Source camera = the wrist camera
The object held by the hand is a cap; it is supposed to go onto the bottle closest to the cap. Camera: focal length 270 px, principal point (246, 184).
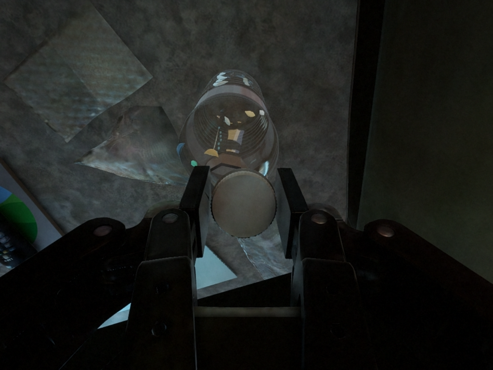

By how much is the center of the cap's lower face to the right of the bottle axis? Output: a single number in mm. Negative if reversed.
8.8
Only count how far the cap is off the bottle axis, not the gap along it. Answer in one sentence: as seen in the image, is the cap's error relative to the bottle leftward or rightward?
Its error is rightward.
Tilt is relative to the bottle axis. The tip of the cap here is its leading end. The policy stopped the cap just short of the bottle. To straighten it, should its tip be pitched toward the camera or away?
Its tip should be pitched toward the camera.
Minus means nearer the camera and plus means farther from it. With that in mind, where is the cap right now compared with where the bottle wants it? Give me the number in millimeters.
+3.5 mm
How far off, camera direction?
3.5 mm too far from the camera.
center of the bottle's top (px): (225, 185)
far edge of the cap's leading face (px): (242, 231)
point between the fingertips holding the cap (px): (243, 185)
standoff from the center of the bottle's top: 7.9 mm
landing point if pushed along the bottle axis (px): (243, 191)
